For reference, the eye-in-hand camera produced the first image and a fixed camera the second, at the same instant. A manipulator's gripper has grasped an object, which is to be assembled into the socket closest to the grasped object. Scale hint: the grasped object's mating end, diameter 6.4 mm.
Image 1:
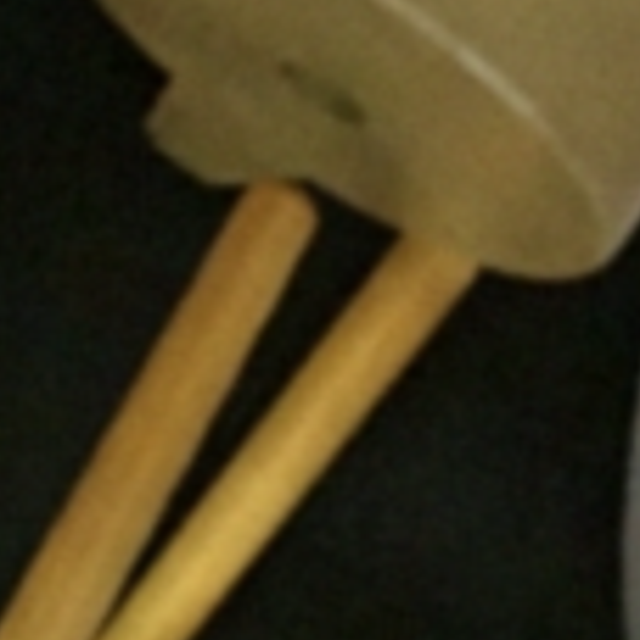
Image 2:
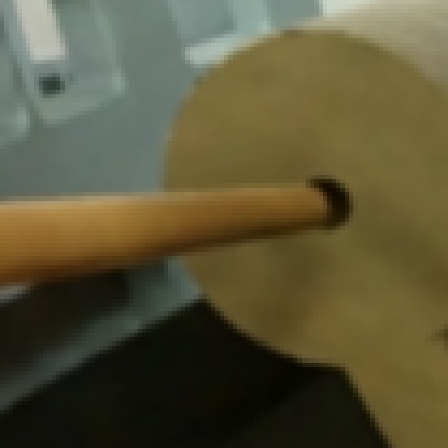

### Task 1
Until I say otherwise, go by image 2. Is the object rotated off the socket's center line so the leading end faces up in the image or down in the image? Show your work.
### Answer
Leading end at [310, 207]
30 mm back along its center line: [164, 225]
If it were straight, that would be at [183, 301]
The difference has a component of 70.8 px up in the image
At about 9.73 px/mm, that's 70.8 / 9.73 = 7.3 mm
Its back end leans asin(7.3 / 30) = 14° that way, so its leading end points down in the image
=> down
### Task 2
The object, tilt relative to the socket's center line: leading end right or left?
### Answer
right
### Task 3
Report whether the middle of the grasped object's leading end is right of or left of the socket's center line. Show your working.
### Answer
Leading end at [310, 207], socket at [325, 204]
Gap along the axis ≈ 6.7 mm
Pushed straight in, it lands at [332, 192]
Its miss has a component of 7.9 px right
Scale that way ≈ 7.35 px/mm
Offset = 7.9 / 7.35 = 1.1 mm
=> right
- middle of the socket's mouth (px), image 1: [323, 93]
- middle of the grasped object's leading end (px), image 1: [287, 196]
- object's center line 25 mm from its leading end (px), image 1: [112, 511]
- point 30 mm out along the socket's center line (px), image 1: [74, 476]
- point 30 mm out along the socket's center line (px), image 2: [208, 290]
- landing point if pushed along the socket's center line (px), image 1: [346, 105]
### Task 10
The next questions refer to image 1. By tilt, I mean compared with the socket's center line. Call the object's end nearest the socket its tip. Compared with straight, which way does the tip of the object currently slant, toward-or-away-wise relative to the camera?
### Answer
Away from the camera
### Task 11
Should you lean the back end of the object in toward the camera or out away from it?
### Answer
away
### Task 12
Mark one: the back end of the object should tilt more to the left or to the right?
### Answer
left
